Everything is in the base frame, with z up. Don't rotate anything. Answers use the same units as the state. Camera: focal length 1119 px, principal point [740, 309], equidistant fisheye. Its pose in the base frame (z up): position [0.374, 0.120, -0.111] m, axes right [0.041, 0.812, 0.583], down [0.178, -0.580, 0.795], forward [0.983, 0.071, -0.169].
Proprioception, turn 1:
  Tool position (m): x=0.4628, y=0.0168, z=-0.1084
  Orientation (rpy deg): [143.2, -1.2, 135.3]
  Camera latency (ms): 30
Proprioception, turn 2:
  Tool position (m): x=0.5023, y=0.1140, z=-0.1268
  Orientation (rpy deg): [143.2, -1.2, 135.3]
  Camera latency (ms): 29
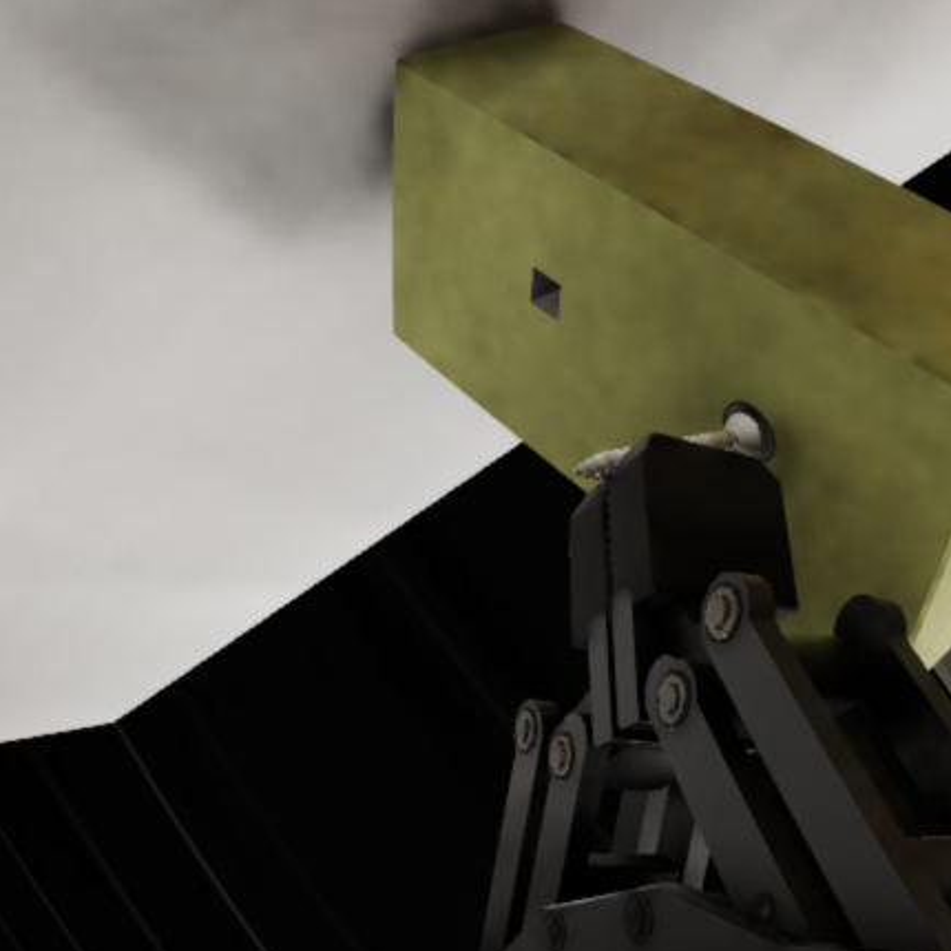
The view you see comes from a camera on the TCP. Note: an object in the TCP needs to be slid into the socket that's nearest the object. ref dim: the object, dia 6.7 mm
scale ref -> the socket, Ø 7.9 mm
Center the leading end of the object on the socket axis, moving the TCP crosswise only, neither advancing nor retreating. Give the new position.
x=0.5040, y=0.1125, z=-0.1275
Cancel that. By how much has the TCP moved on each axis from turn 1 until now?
x=0.0395, y=0.0972, z=-0.0184
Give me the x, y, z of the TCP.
x=0.5023, y=0.1140, z=-0.1268
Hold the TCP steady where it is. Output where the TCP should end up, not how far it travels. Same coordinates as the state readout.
x=0.5023, y=0.1140, z=-0.1268
